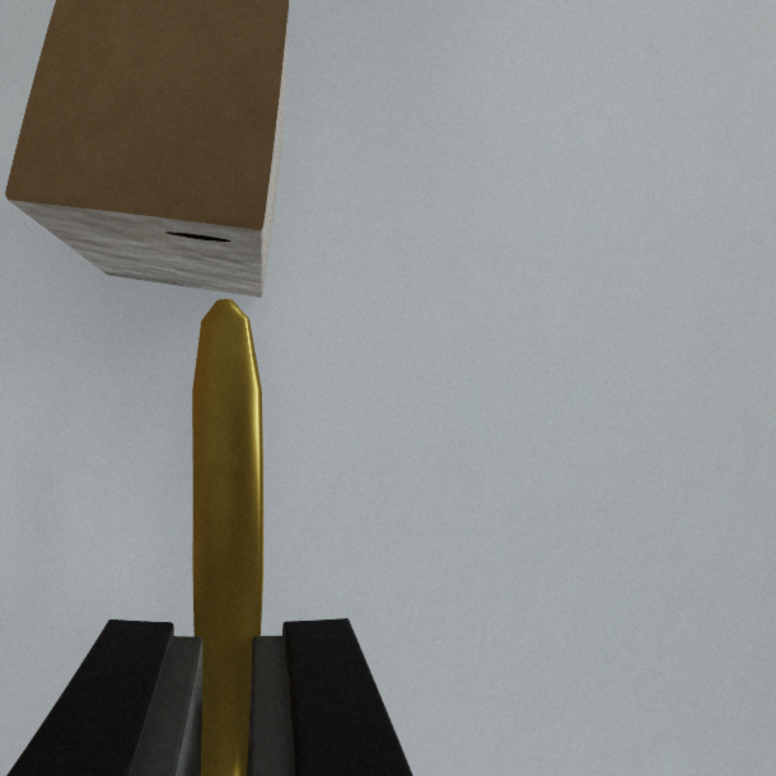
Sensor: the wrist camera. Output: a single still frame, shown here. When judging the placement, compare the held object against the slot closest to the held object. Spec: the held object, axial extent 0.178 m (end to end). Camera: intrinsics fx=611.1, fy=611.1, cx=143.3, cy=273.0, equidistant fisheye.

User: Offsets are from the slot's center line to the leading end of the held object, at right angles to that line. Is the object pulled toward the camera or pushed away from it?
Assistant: pulled
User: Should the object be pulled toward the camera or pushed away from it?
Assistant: pushed
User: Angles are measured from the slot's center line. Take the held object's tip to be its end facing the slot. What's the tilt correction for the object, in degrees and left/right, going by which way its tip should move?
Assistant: 11° right
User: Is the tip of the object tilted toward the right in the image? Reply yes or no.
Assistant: no
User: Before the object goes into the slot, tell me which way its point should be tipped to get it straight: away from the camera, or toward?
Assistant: Toward
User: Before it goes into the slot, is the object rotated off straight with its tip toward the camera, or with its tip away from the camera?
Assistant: It's rotated with its tip away from the camera.
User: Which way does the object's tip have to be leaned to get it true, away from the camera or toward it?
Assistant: Toward
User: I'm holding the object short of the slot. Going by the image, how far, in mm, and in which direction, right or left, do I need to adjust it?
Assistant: 4 mm, left
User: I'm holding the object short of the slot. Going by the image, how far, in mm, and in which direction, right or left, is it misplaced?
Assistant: 4 mm, right
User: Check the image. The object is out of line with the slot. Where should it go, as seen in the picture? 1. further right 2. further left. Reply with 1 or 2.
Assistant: 2
